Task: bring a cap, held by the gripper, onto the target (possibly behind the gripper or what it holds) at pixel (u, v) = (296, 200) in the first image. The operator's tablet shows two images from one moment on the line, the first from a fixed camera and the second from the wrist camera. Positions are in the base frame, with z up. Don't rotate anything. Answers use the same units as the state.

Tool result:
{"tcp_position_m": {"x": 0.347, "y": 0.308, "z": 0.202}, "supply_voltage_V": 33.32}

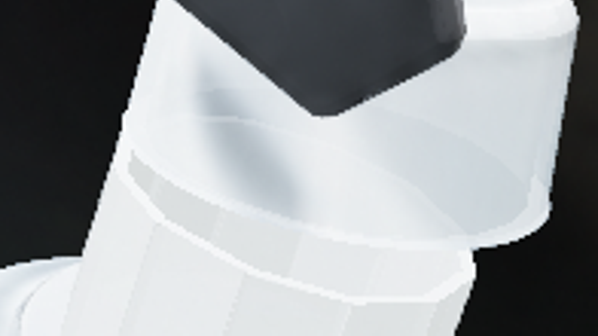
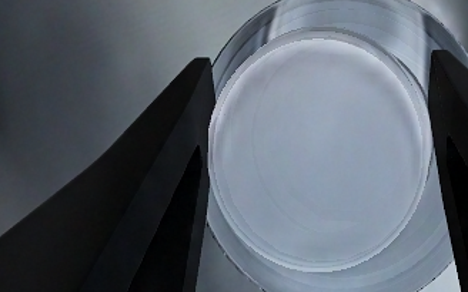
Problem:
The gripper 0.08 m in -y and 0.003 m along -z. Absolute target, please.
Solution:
{"x": 0.347, "y": 0.228, "z": 0.199}
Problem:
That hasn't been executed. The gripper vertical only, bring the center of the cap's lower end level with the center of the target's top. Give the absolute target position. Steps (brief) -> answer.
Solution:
Now at {"x": 0.347, "y": 0.308, "z": 0.202}
Move by {"x": 0.000, "y": 0.000, "z": -0.004}
x: 0.347 + 0.000 = 0.347
y: 0.308 + 0.000 = 0.308
z: 0.202 - 0.004 = 0.198
Answer: {"x": 0.347, "y": 0.308, "z": 0.198}
